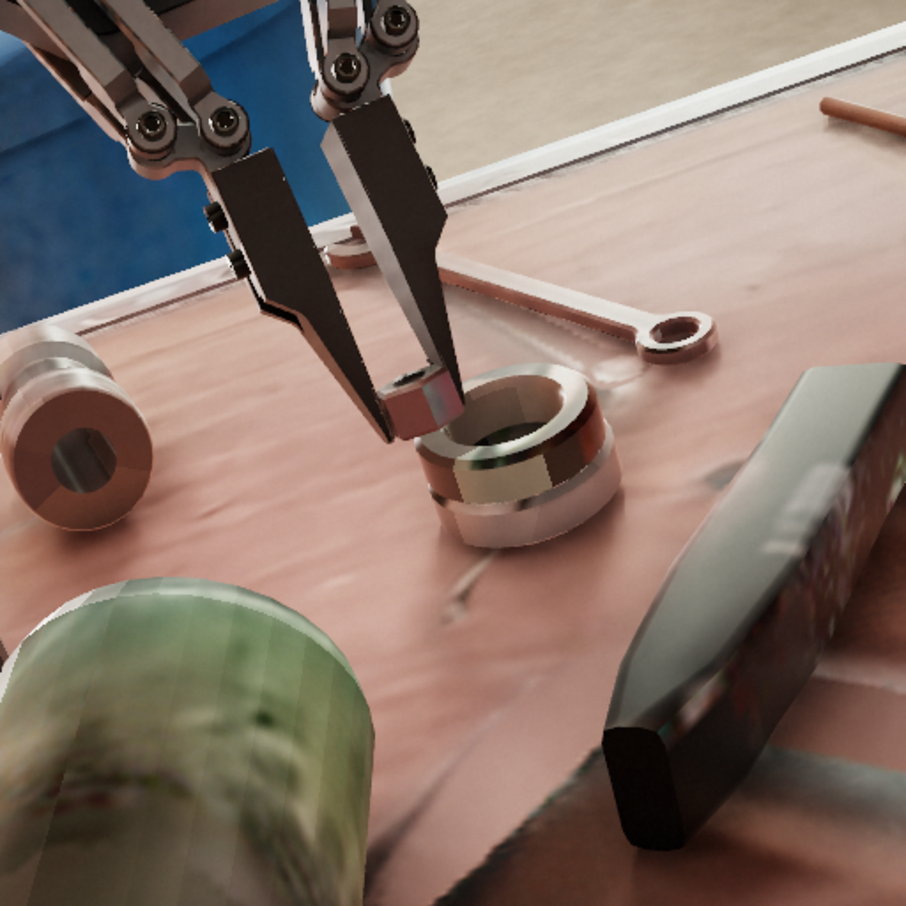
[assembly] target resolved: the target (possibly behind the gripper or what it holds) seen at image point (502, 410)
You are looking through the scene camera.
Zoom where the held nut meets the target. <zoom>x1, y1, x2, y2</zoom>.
<zoom>230, 160, 680, 610</zoom>
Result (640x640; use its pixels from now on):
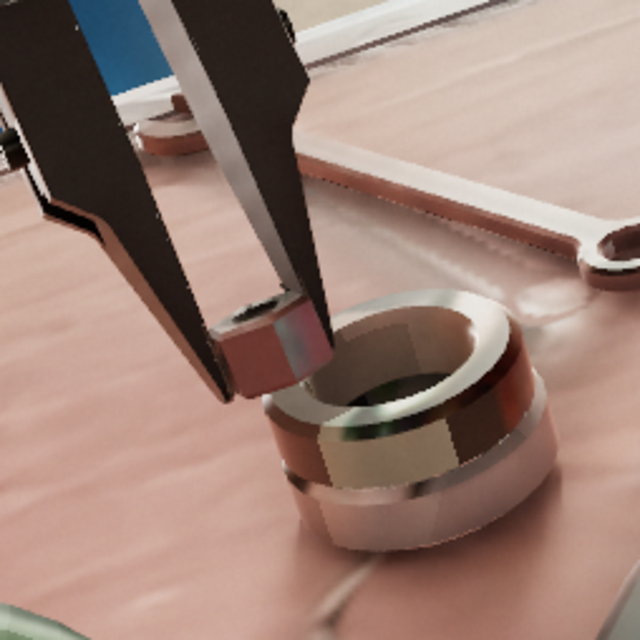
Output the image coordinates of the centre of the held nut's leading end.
x=283, y=377
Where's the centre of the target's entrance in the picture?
x=388, y=355
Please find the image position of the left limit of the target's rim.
x=301, y=382
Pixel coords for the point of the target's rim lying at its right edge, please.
x=474, y=328
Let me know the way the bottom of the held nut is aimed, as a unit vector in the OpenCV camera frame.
[0.38, 0.89, 0.24]
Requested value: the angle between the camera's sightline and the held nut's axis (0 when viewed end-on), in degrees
77.2
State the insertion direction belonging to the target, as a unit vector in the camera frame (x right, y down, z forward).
[0.26, 0.82, 0.50]
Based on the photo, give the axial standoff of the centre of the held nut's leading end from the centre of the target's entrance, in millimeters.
5
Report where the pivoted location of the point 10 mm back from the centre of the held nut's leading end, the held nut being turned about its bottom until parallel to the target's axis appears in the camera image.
x=263, y=316
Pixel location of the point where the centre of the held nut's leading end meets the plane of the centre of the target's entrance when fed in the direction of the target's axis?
x=294, y=409
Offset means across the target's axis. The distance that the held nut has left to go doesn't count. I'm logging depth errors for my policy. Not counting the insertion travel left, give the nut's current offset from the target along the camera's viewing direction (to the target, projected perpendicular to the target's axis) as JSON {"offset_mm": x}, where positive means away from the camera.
{"offset_mm": -7}
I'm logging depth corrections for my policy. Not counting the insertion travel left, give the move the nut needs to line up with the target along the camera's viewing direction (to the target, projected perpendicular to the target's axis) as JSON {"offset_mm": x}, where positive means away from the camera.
{"offset_mm": 7}
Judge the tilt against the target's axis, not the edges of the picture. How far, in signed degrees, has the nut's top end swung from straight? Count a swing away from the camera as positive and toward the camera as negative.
+15.9°
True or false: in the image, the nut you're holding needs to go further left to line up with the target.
False
